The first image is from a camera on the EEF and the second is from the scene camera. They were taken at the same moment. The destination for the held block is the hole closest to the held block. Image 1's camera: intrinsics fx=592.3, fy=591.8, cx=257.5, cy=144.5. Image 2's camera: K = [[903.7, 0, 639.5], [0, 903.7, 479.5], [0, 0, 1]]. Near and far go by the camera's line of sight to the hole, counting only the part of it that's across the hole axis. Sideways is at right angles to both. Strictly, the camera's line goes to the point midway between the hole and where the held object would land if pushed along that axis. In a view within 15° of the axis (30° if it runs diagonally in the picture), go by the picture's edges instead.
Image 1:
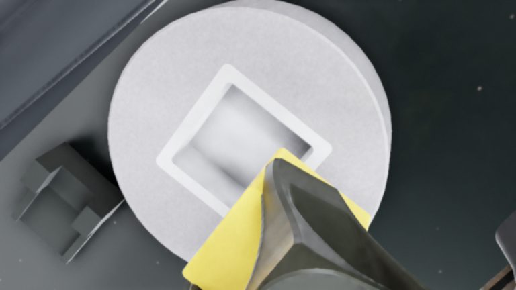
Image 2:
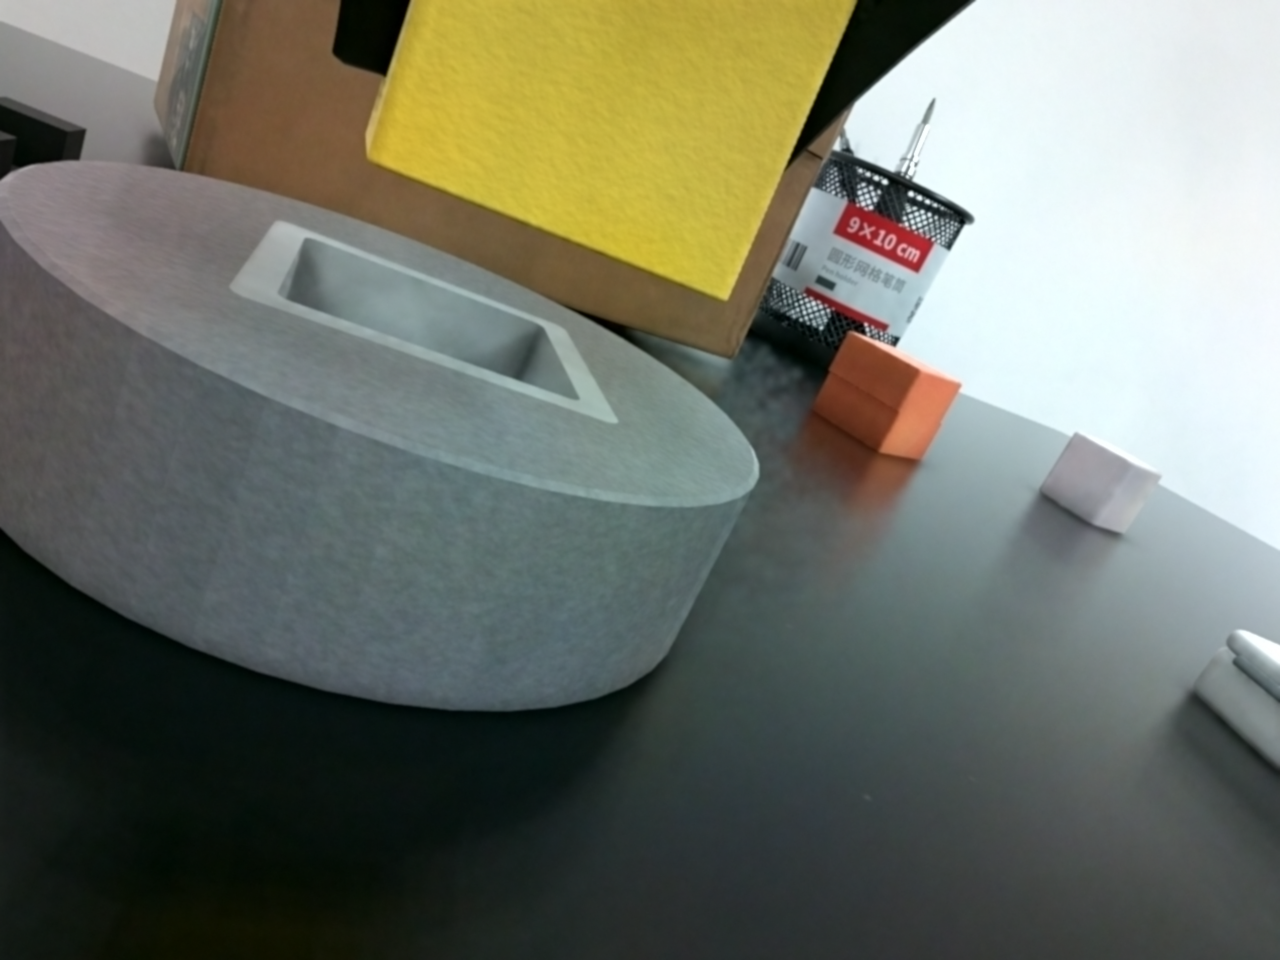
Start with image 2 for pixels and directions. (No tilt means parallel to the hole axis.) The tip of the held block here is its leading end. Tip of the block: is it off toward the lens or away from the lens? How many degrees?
Toward the lens, 2°
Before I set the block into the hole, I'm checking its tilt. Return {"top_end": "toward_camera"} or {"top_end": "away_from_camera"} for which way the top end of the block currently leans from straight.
{"top_end": "away_from_camera"}
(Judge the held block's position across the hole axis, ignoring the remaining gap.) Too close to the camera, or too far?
Too close.
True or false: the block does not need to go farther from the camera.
False
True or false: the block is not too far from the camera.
True
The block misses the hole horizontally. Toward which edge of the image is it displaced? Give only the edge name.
right
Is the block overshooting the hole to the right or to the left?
right
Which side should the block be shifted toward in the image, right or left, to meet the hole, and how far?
Left, 6.6 mm
